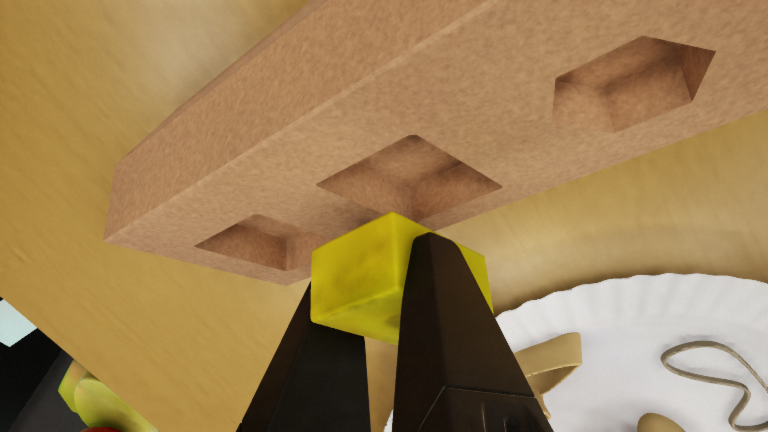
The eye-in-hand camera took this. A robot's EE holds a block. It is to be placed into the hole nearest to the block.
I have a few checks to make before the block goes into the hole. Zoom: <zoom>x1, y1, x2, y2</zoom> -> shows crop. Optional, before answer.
<zoom>210, 92, 550, 432</zoom>
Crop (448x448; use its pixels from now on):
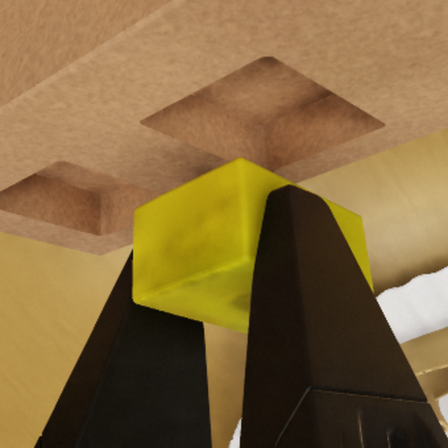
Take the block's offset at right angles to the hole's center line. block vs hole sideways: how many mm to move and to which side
3.8 mm, right
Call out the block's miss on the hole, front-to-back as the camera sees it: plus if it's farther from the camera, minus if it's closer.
+10.2 mm
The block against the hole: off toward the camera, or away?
away
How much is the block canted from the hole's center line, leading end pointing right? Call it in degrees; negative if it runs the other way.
3
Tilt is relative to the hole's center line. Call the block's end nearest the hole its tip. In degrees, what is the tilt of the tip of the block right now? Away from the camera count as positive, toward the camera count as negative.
+4°
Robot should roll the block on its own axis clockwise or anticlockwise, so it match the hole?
clockwise
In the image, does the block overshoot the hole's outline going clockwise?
No.
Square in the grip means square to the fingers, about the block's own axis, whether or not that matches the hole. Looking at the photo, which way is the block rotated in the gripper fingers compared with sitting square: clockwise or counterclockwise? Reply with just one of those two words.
counterclockwise
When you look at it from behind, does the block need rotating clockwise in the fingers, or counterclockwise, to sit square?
clockwise
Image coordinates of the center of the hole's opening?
[265, 123]
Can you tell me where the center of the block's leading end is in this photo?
[249, 210]
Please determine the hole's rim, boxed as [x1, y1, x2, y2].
[134, 54, 389, 174]
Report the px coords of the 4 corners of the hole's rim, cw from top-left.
[134, 122], [268, 54], [389, 125], [262, 174]
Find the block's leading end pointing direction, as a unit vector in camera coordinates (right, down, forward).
[0.01, -0.88, 0.48]
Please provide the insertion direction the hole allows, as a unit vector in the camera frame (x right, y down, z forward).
[-0.05, -0.91, 0.41]
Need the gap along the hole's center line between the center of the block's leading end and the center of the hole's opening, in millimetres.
11.8 mm
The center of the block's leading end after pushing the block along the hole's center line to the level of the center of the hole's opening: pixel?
[245, 150]
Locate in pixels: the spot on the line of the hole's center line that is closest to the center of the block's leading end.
[270, 187]
